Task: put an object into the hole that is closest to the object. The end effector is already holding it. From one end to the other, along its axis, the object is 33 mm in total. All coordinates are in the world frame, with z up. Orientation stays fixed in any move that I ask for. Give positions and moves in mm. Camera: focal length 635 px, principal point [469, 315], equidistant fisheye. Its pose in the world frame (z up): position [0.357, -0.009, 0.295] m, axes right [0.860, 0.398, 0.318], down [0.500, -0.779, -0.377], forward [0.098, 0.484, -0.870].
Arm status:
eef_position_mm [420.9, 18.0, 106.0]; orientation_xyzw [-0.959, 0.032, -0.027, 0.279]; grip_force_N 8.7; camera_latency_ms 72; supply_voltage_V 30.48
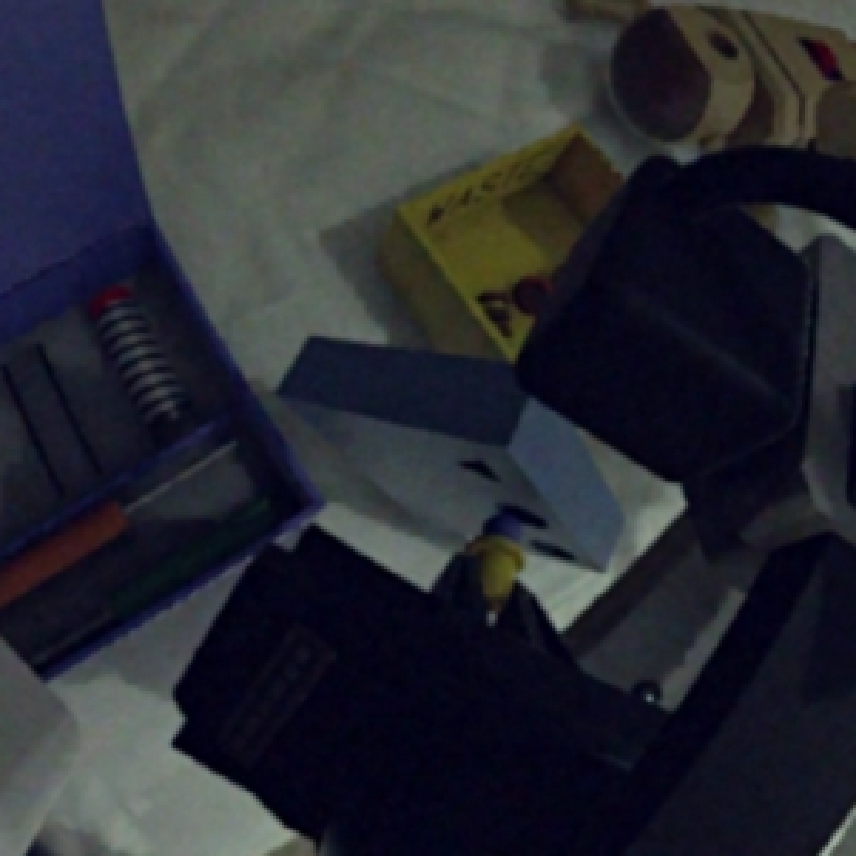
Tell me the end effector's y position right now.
18.0
